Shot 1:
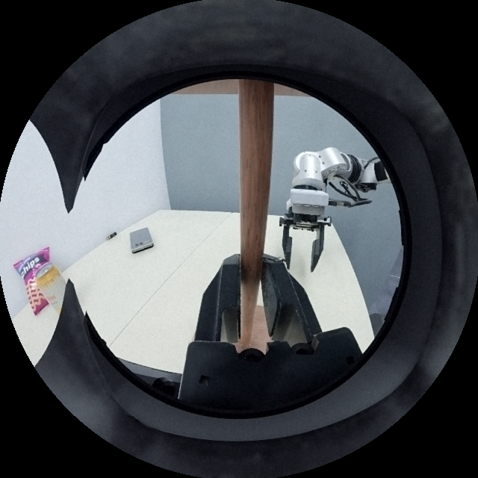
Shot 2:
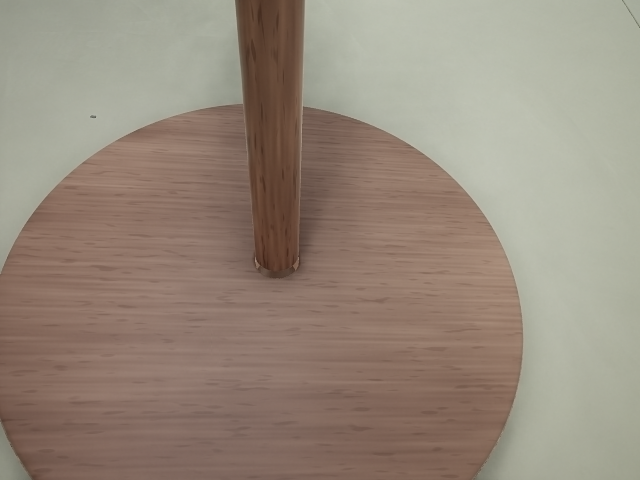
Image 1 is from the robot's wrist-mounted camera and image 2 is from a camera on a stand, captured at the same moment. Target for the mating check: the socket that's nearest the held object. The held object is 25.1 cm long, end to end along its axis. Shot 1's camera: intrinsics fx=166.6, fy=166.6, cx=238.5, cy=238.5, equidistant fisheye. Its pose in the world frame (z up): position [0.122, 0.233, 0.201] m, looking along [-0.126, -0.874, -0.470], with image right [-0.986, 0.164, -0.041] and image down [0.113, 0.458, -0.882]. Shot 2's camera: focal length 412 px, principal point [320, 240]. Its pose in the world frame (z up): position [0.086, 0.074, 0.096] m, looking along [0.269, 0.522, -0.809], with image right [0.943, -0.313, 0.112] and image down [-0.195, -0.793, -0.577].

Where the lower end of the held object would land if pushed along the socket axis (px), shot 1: [245, 343]
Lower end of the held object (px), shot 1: [245, 342]
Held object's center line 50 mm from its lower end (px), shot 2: [272, 79]
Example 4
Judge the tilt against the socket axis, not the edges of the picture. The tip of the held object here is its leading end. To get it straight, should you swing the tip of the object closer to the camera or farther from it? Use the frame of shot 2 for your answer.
farther
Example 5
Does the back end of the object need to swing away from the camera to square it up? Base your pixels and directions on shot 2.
No
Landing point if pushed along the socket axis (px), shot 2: [276, 263]
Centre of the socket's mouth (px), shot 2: [277, 258]
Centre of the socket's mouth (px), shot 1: [245, 344]
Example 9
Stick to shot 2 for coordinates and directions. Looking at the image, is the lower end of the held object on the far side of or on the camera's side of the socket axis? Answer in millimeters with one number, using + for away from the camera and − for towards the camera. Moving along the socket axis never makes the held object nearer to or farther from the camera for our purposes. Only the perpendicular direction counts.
-1.8
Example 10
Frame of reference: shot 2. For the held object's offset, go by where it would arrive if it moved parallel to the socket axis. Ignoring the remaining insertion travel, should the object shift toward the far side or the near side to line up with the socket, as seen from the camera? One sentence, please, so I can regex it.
It should shift toward the far side.
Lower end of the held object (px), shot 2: [277, 256]
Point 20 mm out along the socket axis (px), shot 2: [279, 215]
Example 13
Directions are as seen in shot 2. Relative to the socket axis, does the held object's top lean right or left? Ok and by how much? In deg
Left, 3.0°
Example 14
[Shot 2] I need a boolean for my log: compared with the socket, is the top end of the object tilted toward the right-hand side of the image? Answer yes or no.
no
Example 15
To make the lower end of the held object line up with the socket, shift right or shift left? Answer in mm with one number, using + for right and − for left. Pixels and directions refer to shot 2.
0.1
